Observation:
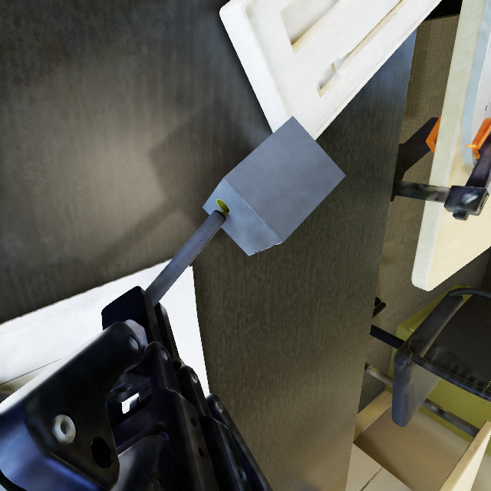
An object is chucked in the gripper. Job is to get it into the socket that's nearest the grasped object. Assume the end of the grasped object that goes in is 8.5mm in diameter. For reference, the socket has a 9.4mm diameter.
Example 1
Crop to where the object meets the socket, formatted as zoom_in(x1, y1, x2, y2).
zoom_in(170, 180, 270, 280)
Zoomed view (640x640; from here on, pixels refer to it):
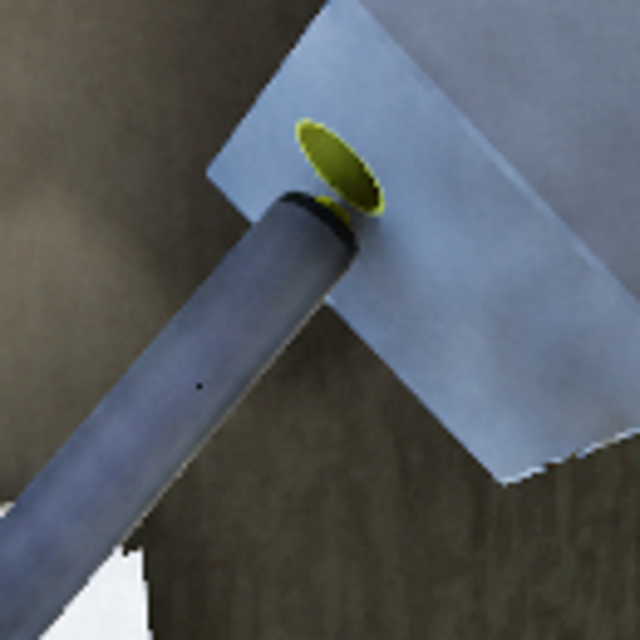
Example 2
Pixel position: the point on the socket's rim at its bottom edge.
(378, 209)
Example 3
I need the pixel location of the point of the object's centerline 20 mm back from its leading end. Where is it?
(189, 379)
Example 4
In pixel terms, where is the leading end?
(335, 207)
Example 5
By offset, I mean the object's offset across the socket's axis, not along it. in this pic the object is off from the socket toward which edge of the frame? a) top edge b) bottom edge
b
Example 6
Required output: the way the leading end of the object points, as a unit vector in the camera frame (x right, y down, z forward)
[0.56, -0.73, 0.39]
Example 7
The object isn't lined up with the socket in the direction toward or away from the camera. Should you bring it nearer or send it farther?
Nearer
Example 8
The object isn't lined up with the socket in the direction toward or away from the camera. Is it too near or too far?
Too far
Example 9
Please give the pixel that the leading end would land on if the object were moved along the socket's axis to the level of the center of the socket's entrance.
(349, 193)
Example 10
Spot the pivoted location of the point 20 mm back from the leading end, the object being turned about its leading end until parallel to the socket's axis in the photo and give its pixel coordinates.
(166, 366)
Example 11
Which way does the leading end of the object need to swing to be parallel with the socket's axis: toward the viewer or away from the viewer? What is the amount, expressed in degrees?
5 degrees toward
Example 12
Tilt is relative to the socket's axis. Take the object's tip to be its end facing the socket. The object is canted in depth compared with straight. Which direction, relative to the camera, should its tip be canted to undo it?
Toward the camera
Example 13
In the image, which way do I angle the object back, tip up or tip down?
Tip down
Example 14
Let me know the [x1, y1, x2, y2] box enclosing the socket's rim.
[299, 123, 381, 211]
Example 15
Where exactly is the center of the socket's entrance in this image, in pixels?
(340, 167)
